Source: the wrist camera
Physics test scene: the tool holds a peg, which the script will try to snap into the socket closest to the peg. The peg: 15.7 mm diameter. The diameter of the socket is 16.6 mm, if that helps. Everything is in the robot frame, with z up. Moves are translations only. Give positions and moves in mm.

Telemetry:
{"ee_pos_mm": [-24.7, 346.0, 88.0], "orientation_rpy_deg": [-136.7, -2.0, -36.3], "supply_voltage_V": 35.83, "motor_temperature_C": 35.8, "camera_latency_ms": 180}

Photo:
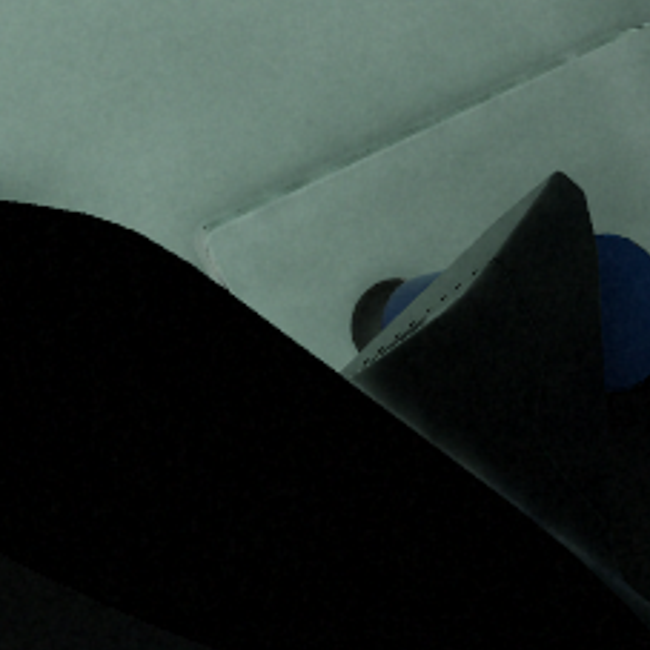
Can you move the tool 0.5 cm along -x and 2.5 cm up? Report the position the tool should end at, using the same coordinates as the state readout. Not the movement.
[-29.7, 346.0, 113.0]
